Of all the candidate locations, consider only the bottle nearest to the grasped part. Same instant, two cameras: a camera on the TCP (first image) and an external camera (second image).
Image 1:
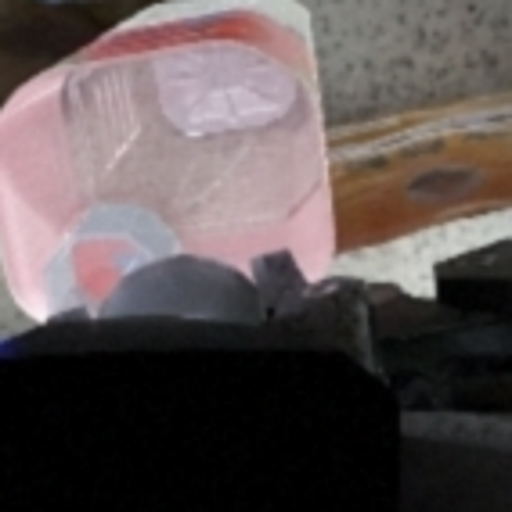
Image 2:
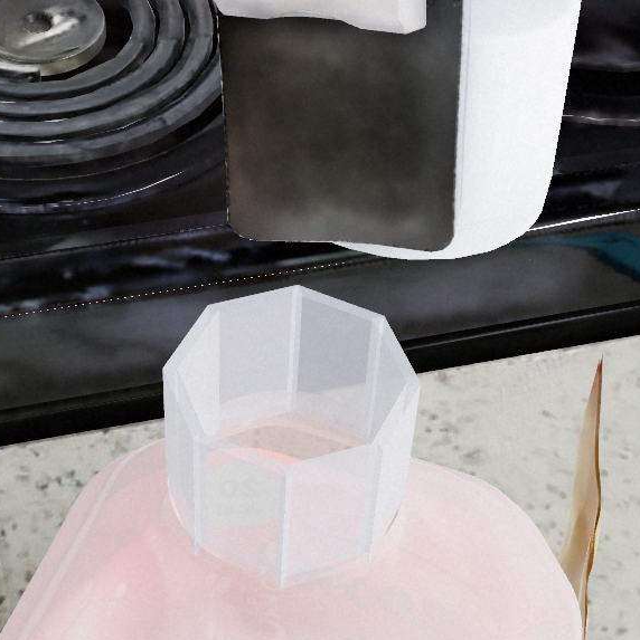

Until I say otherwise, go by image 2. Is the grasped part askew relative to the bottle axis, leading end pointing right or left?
left
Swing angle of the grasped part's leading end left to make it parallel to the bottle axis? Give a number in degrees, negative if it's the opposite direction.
-4
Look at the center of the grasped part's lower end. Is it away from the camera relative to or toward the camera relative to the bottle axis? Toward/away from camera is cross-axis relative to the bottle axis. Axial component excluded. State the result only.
away
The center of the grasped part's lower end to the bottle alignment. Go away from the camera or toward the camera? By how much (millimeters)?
toward, 15.2 mm
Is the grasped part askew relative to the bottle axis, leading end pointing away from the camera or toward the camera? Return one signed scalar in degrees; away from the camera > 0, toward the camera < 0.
-8
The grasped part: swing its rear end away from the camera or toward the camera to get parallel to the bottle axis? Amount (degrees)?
toward, 8°
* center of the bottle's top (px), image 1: (106, 293)
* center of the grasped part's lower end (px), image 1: (183, 338)
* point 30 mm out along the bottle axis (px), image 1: (73, 356)
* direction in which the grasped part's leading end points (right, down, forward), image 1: [0.01, -0.34, 0.94]
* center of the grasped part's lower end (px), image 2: (392, 168)
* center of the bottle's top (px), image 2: (292, 376)
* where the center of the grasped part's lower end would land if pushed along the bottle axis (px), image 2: (380, 283)
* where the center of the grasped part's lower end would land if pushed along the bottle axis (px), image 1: (193, 303)
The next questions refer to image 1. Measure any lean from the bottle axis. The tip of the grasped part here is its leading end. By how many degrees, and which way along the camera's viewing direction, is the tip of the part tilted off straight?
3° away from the camera
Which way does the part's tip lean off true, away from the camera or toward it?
Away
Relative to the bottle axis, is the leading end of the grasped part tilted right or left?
left
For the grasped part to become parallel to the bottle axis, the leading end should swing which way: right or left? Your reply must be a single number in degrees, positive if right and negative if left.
+8
